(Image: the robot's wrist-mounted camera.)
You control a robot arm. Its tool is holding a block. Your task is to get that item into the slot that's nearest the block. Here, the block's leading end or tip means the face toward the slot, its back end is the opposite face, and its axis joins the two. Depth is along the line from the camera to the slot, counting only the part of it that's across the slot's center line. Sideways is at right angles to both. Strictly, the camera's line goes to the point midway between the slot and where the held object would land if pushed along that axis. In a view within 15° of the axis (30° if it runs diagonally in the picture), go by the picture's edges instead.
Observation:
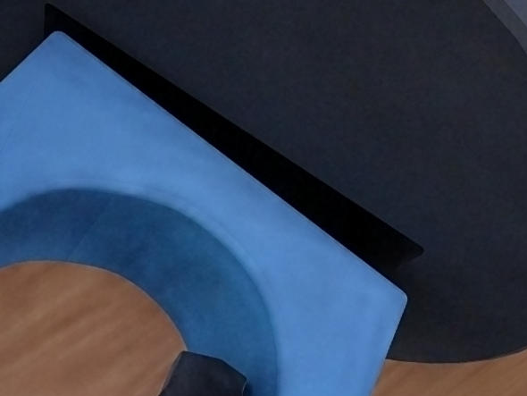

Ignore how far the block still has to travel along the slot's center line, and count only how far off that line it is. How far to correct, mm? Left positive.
2 mm
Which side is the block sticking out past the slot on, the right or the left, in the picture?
right
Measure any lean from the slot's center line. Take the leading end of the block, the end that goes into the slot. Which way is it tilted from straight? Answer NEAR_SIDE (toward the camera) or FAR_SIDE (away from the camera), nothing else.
FAR_SIDE
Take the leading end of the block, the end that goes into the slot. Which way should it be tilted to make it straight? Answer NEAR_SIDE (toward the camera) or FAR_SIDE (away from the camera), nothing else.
NEAR_SIDE
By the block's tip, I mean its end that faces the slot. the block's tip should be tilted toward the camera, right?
yes
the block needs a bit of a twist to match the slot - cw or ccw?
ccw
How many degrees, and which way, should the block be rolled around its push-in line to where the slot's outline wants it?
6.0° counterclockwise.
